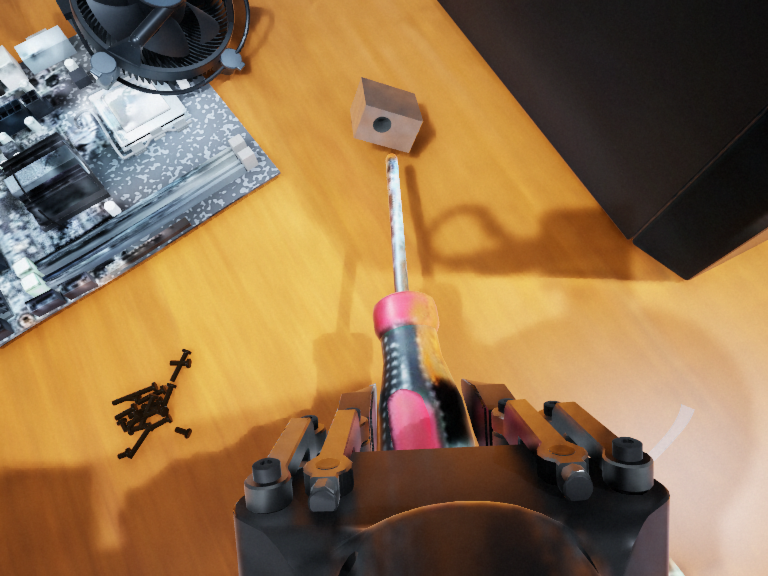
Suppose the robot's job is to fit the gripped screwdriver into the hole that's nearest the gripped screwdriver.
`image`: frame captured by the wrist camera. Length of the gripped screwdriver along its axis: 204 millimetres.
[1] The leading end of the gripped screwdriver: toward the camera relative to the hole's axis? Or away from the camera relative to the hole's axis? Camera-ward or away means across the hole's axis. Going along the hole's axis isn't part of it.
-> away

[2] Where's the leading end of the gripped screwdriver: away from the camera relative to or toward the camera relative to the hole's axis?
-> away

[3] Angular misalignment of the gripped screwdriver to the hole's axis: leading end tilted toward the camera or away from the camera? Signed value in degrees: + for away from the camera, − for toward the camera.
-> -13

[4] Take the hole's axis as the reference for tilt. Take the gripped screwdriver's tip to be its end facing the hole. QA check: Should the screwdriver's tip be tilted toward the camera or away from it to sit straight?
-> The tip should be tilted 13° away from the camera.

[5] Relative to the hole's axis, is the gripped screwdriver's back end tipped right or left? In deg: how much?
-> 3° left

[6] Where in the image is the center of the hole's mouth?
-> [382, 124]

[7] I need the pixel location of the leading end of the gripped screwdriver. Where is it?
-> [391, 156]

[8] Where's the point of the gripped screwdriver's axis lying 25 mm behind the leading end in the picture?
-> [396, 190]

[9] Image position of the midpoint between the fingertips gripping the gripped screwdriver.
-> [418, 387]

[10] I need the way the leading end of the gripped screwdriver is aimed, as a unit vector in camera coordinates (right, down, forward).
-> [-0.10, -0.85, 0.52]

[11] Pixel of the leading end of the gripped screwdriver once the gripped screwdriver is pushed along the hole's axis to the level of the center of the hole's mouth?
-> [387, 138]

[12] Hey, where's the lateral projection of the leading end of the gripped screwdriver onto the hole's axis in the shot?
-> [385, 142]

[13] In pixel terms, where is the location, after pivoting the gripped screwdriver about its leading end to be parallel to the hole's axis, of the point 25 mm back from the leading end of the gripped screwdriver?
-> [396, 182]
